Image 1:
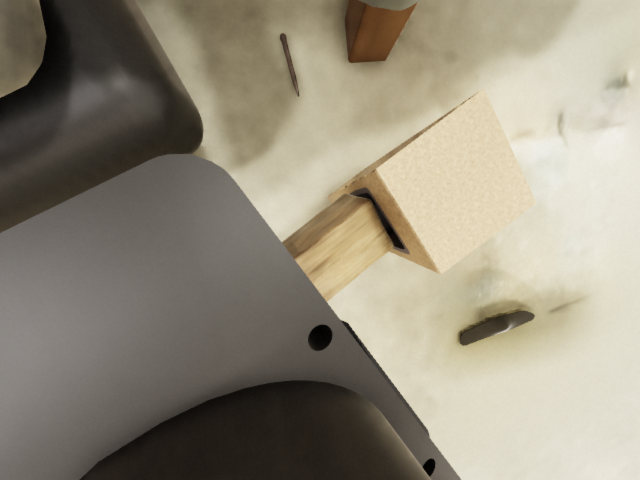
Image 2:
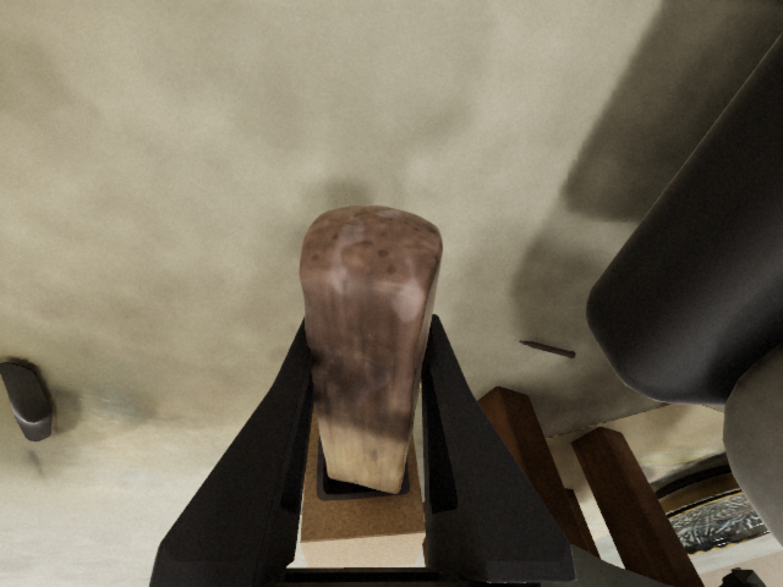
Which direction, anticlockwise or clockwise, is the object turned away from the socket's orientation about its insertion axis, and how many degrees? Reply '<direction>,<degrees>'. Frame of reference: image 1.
clockwise,18

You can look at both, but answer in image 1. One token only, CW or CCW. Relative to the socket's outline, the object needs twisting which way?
CCW

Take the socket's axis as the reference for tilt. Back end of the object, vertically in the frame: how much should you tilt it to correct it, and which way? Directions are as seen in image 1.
2°, up

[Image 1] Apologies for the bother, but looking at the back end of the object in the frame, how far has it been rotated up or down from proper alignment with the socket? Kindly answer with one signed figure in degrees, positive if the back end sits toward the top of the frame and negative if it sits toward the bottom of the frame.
-2°

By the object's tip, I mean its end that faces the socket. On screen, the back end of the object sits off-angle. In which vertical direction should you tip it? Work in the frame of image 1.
Up

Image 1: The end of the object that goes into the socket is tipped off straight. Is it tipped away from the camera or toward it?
away

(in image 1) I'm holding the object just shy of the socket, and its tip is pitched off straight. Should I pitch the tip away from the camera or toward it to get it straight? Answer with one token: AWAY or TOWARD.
TOWARD

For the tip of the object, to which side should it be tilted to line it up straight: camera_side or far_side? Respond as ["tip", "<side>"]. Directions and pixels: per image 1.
["tip", "camera_side"]

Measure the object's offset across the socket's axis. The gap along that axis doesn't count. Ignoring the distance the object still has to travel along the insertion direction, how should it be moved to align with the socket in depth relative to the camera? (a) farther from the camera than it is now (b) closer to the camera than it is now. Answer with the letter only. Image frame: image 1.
a

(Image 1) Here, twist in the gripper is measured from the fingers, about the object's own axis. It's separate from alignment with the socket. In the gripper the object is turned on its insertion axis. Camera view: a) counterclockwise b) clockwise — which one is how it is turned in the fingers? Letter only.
b

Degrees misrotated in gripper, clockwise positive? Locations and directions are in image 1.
+14°

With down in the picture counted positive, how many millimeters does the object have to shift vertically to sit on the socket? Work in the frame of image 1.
4 mm

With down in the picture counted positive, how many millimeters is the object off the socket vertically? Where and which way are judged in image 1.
-4 mm
